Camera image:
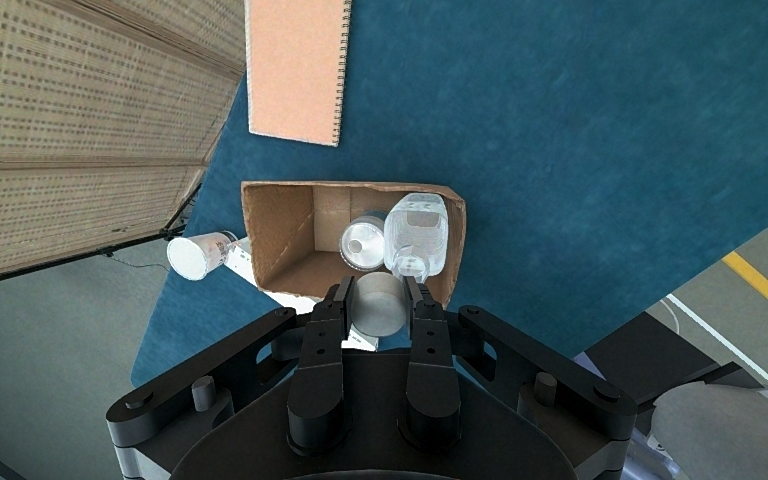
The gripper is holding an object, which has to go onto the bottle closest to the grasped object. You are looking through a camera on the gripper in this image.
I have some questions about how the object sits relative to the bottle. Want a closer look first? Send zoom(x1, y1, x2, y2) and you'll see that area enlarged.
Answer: zoom(320, 210, 470, 360)
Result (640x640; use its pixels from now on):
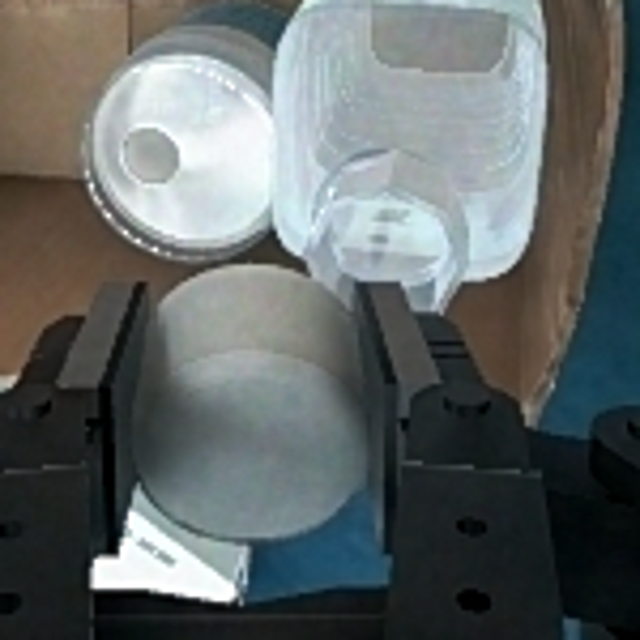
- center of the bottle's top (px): (383, 262)
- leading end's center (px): (252, 356)
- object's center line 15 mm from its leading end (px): (250, 428)
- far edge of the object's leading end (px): (223, 439)
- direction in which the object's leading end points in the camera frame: [-0.01, -0.43, 0.90]
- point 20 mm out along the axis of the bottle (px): (369, 320)
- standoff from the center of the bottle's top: 23 mm
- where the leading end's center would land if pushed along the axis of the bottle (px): (282, 287)
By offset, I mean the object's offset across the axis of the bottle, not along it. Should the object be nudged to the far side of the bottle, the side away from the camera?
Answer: No
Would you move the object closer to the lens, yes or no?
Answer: Yes
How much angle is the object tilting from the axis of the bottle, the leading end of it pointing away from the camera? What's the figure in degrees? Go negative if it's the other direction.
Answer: -4
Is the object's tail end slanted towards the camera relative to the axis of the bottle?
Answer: no
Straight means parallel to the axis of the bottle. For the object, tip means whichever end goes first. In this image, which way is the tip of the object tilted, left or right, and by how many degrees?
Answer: Left, 14 degrees
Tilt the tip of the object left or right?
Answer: Right
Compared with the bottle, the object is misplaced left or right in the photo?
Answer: Left
